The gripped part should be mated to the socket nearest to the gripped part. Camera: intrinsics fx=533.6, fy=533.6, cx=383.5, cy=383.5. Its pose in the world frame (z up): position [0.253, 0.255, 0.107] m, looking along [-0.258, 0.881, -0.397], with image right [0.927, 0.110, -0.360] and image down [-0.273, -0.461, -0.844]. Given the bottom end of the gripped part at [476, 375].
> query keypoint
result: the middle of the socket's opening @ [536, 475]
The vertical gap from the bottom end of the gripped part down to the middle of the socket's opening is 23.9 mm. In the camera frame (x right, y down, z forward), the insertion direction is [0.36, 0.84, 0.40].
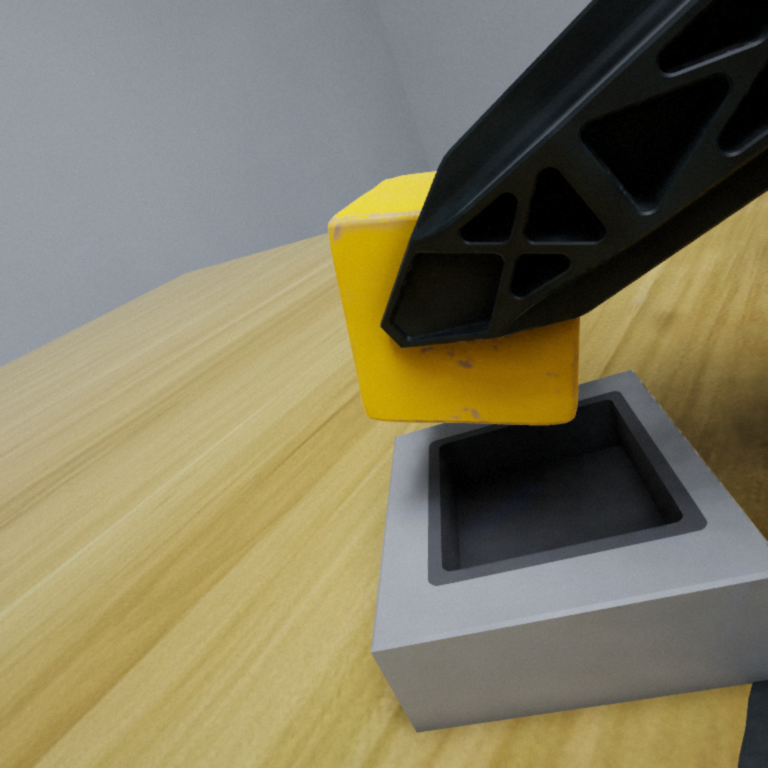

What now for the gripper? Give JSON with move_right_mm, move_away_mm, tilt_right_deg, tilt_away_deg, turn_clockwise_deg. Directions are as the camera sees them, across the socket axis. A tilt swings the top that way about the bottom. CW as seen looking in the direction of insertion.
{"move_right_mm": 5.5, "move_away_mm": -8.2, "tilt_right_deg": -13, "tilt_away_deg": 3, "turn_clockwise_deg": -11}
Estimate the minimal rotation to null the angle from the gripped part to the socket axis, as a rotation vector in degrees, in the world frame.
[-2, -13, 0]
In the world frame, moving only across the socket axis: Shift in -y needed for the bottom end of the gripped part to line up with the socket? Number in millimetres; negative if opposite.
+7.7
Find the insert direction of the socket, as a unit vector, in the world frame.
[0.00, 0.00, -1.00]
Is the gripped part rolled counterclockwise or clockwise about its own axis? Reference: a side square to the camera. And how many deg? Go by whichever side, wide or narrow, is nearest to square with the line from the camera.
clockwise, 9 degrees
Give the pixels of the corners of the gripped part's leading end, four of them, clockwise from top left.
[408, 337], [571, 333], [577, 429], [363, 424]
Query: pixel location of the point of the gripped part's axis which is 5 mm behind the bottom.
[475, 354]
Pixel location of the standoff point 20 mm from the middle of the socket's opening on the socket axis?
[512, 399]
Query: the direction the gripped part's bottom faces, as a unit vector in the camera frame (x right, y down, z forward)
[0.15, 0.87, 0.48]
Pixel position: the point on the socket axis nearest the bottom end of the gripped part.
[507, 383]
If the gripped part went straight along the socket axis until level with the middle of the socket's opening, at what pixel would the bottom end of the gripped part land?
[506, 460]
